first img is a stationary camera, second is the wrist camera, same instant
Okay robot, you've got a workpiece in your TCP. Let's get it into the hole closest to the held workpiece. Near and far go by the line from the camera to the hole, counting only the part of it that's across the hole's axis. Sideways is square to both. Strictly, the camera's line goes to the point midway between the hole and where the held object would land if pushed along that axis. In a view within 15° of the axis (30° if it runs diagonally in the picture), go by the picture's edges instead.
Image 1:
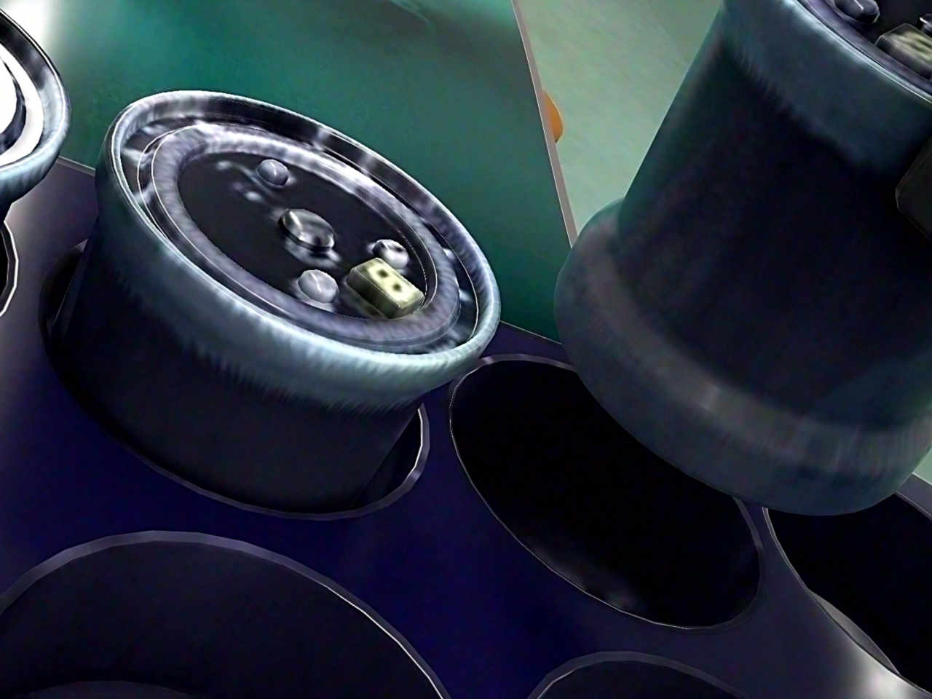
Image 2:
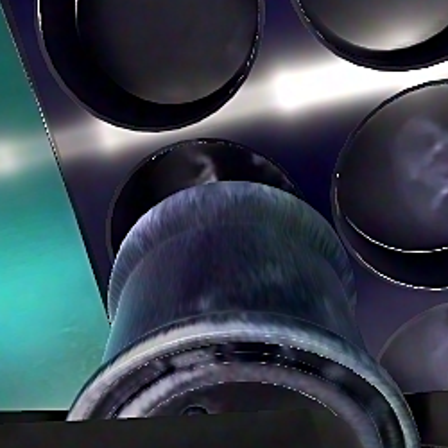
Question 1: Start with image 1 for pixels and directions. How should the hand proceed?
Tilt the workpiece's tail end 4.1 degrees to the right and 9.8 degrees away from the viewer, pivoting on its leading end. Shift the workpiece 5.0 mm to the left and 12.2 mm away from the viewer. Then push it straight in.
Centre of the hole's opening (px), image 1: (608, 483)
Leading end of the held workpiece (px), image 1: (732, 366)
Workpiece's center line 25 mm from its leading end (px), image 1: (801, 261)
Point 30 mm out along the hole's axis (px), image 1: (690, 375)
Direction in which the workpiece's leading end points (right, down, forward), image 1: [-0.35, 0.71, 0.61]
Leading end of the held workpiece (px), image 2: (231, 288)
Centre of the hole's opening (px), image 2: (208, 239)
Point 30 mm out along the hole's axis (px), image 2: (194, 271)
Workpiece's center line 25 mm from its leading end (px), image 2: (233, 338)
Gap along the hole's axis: 41.9 mm
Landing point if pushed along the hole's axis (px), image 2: (244, 240)
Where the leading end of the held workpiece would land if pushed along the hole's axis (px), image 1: (609, 523)
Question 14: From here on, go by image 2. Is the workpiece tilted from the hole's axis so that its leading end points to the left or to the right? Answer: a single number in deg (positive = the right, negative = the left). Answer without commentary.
-9.5
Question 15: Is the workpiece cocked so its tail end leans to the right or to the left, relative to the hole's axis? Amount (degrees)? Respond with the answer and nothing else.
Right, 9.5 degrees
